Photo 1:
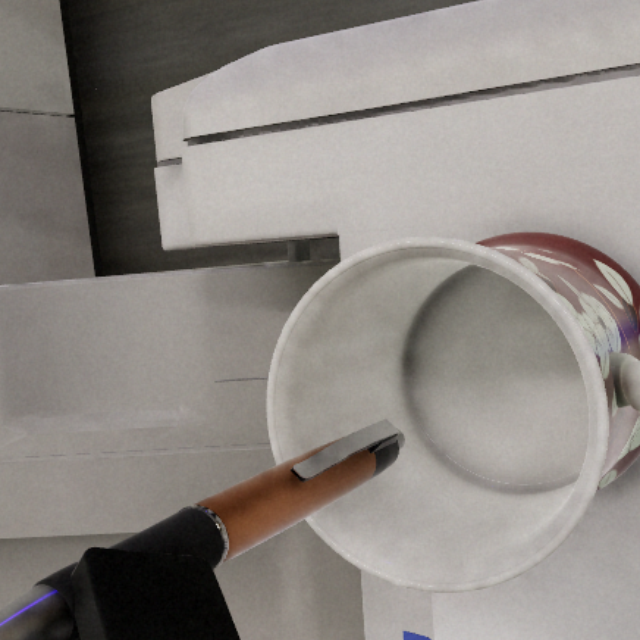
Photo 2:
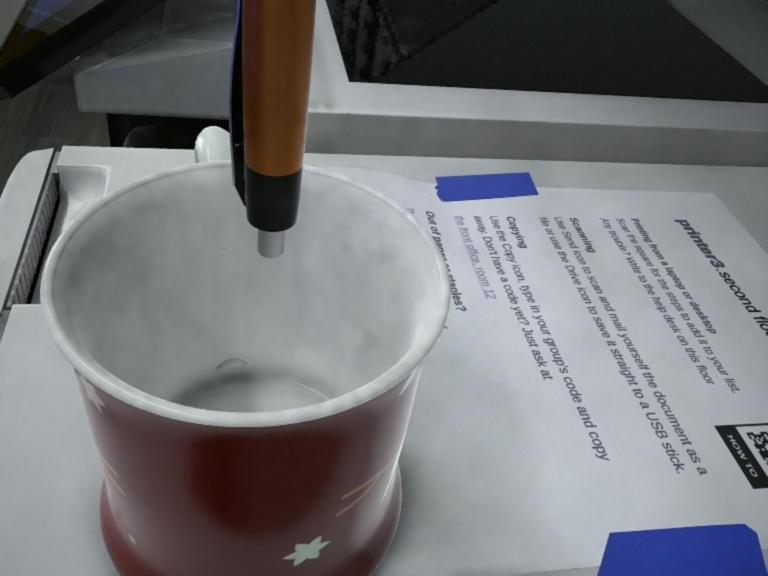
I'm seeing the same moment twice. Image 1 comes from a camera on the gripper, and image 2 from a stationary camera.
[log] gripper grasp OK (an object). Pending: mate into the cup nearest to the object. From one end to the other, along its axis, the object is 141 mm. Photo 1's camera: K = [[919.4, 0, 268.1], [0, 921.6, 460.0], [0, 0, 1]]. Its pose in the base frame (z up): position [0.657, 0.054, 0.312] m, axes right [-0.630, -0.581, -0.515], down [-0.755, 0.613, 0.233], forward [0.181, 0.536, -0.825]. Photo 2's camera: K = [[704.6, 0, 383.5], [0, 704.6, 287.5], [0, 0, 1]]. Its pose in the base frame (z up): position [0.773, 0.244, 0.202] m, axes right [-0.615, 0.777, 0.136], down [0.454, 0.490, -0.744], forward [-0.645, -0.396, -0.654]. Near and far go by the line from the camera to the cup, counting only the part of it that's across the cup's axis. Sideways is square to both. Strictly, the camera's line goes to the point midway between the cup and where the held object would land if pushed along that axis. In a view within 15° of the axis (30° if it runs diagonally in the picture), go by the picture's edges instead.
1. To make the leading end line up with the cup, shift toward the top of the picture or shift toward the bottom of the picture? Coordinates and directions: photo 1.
Up

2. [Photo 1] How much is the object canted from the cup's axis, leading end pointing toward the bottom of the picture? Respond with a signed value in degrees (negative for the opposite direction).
0

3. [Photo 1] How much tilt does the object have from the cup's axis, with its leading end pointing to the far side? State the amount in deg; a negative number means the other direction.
0

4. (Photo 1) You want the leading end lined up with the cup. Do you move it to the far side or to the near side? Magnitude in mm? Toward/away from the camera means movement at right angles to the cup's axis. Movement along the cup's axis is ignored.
5.4 mm to the near side

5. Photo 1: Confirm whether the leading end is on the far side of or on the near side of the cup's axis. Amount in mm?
5.4 mm to the far side
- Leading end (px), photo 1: (394, 438)
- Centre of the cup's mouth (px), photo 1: (420, 419)
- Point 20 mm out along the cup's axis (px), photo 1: (389, 436)
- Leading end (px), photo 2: (270, 251)
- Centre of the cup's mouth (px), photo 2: (253, 264)
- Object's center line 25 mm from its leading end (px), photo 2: (274, 154)
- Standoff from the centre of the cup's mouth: 7.5 mm
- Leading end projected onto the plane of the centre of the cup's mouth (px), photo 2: (269, 276)
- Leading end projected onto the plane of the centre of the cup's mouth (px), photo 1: (406, 432)
